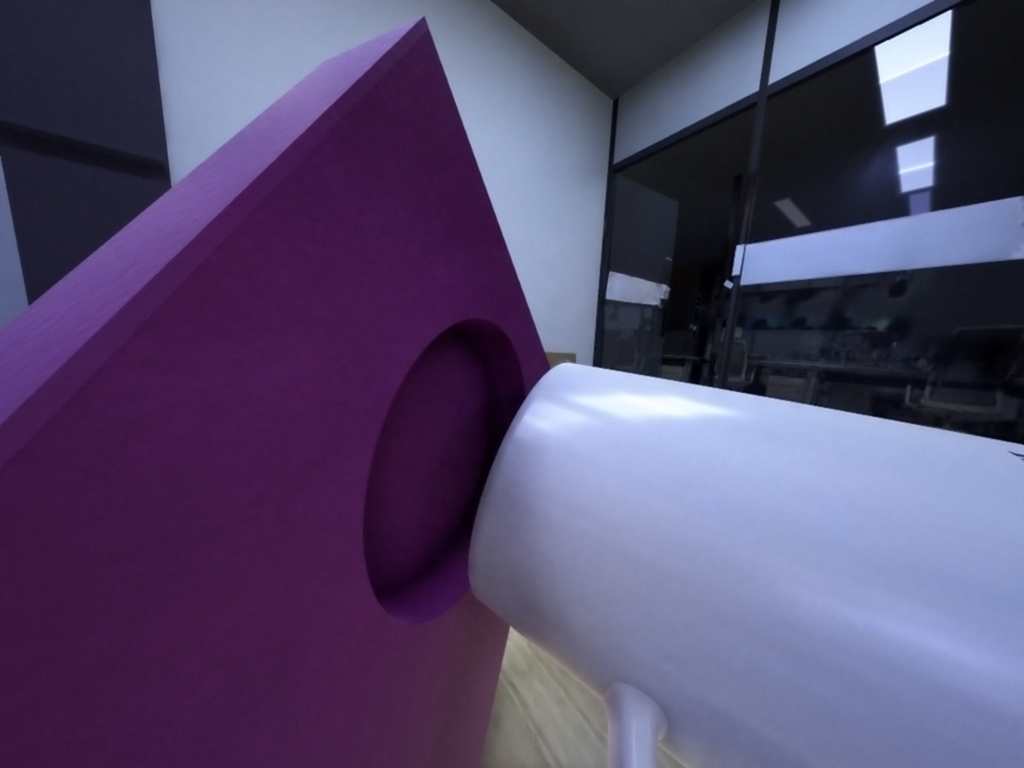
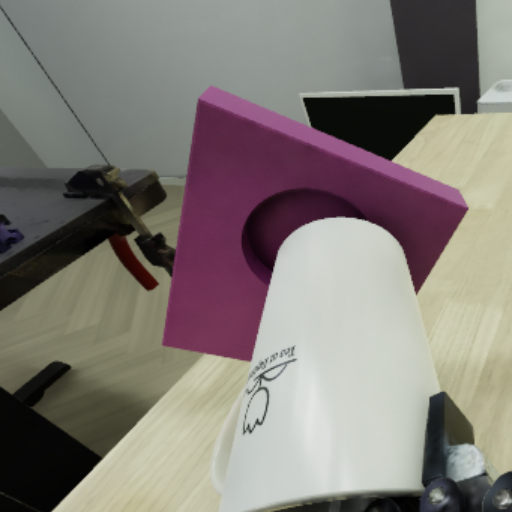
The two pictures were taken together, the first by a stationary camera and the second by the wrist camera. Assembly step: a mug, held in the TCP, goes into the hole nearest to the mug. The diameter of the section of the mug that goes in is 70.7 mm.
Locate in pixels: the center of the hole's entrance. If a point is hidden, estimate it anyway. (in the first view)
(478, 458)
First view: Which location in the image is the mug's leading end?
(531, 469)
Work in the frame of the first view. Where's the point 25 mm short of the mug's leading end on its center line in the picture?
(614, 506)
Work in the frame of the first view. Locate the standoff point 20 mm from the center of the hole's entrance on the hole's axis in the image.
(552, 473)
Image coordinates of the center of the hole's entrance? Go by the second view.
(310, 249)
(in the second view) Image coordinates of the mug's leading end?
(343, 264)
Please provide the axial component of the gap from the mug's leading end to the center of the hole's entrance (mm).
9.5
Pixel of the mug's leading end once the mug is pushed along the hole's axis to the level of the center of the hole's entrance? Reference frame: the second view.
(343, 254)
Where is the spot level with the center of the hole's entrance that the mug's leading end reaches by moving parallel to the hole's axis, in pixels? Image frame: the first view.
(502, 463)
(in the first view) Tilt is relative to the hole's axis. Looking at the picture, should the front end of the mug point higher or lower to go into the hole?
lower
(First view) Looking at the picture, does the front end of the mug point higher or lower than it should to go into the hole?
higher
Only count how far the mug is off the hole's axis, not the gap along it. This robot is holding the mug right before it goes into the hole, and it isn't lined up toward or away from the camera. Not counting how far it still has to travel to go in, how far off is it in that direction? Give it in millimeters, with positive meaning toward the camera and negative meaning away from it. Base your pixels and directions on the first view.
-17.9 mm
